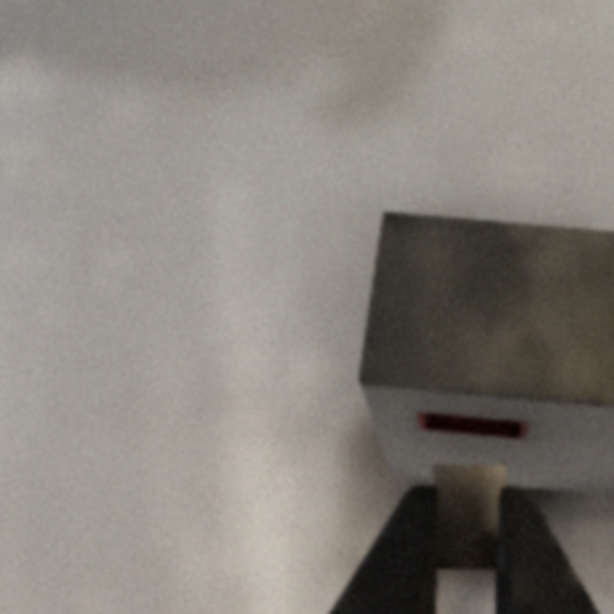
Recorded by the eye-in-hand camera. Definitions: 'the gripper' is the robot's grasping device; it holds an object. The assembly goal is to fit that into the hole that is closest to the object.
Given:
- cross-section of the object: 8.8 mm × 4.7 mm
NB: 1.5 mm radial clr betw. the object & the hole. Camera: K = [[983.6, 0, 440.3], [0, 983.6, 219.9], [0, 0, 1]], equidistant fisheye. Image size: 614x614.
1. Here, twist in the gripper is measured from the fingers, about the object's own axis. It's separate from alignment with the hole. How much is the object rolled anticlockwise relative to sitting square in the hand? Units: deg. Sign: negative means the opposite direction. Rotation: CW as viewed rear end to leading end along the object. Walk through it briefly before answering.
Across its leading end, its midline runs from (432, 462) to (506, 464)
Square in the fingers, that would run from (432, 462) to (506, 464)
So it's rolled about 0°
Final answer: 0
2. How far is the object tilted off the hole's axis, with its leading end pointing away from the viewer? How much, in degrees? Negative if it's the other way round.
-16
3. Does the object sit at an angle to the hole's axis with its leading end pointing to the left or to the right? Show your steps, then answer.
Leading end at (469, 463)
10 mm back along its center line: (467, 546)
If it were straight, that would be at (460, 546)
The difference has a component of 6.9 px to the right
At about 8.54 px/mm, that's 6.9 / 8.54 = 0.8 mm
Its rear end leans asin(0.8 / 10) = 5° that way, so its leading end points to the left
Final answer: left
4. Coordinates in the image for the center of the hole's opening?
(472, 426)
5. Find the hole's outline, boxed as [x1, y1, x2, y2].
[423, 413, 522, 438]
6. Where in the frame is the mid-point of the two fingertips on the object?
(467, 524)
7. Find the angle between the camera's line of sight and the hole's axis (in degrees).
76
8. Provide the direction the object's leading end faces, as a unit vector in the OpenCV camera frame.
[0.02, -0.98, 0.18]
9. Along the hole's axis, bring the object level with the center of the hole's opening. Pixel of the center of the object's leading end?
(473, 420)
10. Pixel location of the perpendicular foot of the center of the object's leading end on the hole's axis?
(468, 468)
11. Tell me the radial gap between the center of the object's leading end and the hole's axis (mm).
2.6
